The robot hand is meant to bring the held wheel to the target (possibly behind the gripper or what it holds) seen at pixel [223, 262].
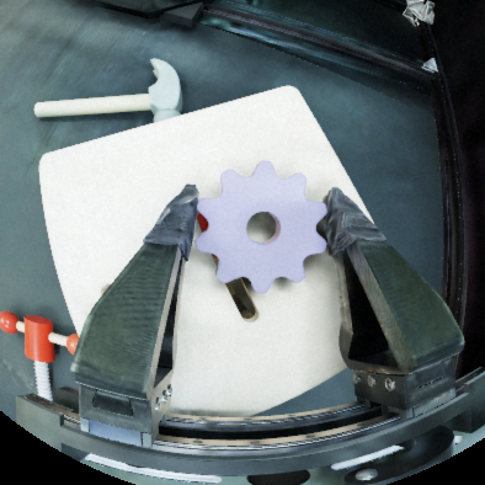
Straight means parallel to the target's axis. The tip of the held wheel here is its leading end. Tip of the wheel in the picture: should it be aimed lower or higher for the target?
lower
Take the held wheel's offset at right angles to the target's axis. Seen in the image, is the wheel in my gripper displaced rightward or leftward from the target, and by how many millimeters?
Rightward, 14.5 mm
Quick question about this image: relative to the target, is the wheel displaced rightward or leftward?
It's displaced rightward.
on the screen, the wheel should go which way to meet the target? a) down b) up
a
